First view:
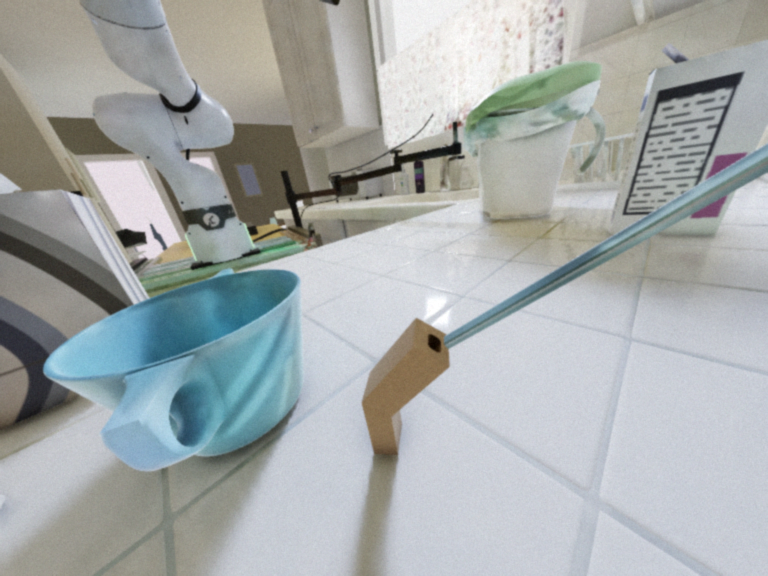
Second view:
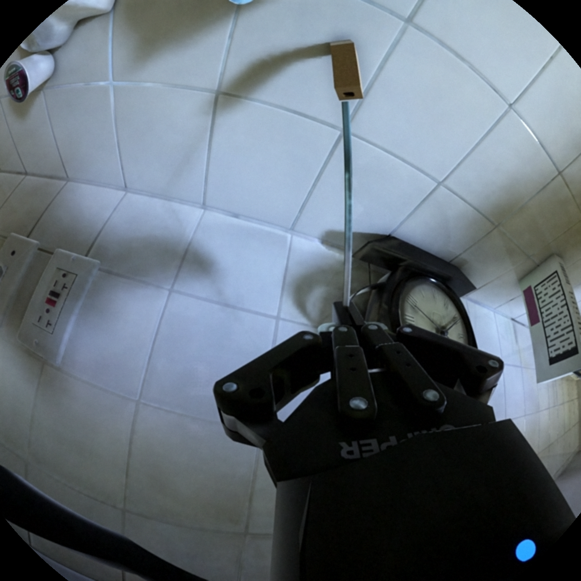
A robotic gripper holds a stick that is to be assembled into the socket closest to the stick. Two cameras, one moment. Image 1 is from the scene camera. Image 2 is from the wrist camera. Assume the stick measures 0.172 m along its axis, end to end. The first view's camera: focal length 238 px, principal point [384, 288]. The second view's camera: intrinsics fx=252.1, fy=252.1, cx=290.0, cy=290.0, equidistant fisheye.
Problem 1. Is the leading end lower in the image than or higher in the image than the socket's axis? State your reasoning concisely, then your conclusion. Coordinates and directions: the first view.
Leading end at [446, 342], socket at [434, 343]
Gap along the axis ≈ 4.5 mm
Pushed straight in, it lands at [438, 350]
Its miss has a component of 7.9 px toward the bottom of the picture
Scale that way ≈ 3.21 px/mm
Offset = 7.9 / 3.21 = 2.5 mm
Answer: Lower

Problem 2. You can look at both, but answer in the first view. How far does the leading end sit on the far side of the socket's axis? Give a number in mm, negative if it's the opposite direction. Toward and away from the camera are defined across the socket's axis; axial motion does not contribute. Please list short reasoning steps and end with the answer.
The first view: leading end at [446, 342], socket at [434, 343]
The second view: leading end at [345, 102], socket at [348, 94]
Let g be the gap along the axis, d the offset away from the first view's camera, and s the offset downward in the first view
s ≈ 2.5 mm
In the first view it looks 2.9 mm out along the axis: 0.82 g + 0.57 d - 0.01 s = 2.9
In the second view it looks -2.2 mm across the axis (right is positive): 0.92 d - 0.39 s = -2.2
Solving: g = 4.5 mm, d = -1.3 mm
Answer: -1.3

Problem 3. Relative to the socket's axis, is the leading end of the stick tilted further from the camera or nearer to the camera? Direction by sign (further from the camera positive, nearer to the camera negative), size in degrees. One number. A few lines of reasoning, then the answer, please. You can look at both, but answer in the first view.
If it were straight, the stick would be seen about 57° from end-on
It's seen about 62° from end-on
Its rear end leans 62 - 57 = 5° further from the camera, so its leading end points nearer to the camera
Answer: -5

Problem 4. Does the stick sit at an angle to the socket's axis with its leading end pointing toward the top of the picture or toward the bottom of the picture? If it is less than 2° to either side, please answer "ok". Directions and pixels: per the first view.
Up

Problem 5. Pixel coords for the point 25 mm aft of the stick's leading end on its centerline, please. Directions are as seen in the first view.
[521, 299]

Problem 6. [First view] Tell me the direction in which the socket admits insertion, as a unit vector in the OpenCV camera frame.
[-0.47, 0.70, 0.53]

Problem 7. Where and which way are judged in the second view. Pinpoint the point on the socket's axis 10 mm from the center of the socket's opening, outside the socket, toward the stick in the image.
[349, 108]

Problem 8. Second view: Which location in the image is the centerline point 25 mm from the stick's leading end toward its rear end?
[347, 141]

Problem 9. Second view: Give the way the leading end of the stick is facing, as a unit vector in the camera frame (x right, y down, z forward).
[-0.03, -0.93, -0.35]

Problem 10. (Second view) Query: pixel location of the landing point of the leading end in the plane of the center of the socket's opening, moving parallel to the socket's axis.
[344, 96]

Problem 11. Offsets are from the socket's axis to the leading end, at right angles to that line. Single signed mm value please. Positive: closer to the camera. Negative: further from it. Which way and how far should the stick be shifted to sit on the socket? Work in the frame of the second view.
1.8
